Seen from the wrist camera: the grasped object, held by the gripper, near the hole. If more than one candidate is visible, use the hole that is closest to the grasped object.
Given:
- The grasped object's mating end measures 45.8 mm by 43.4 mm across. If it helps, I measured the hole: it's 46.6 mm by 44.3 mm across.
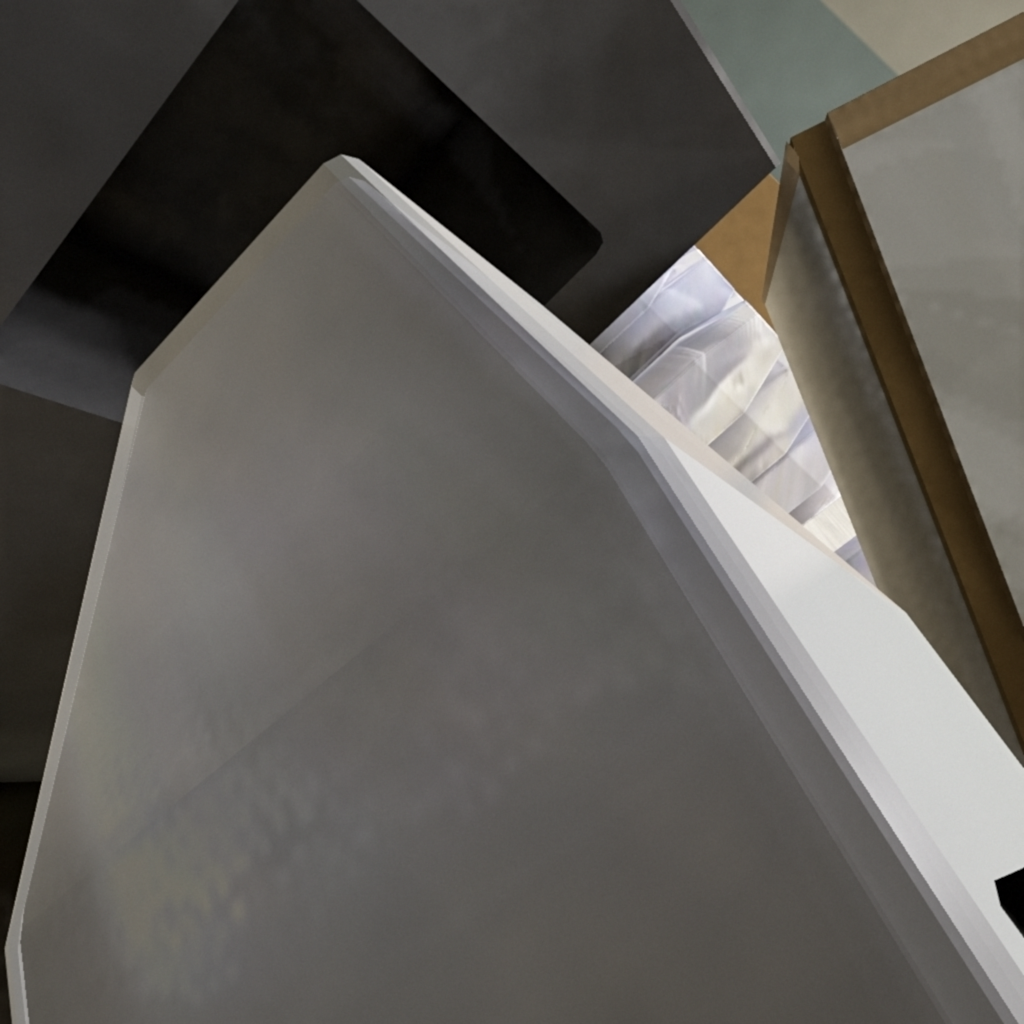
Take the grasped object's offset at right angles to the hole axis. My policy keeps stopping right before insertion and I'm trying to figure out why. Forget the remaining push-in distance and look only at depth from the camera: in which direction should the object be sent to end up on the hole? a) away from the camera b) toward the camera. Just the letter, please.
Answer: b
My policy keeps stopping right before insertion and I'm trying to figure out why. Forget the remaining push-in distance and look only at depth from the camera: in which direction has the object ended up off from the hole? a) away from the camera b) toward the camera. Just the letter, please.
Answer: a
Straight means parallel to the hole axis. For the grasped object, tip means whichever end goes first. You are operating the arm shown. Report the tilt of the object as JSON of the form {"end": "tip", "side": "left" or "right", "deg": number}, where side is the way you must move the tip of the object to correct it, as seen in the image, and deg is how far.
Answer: {"end": "tip", "side": "left", "deg": 3}
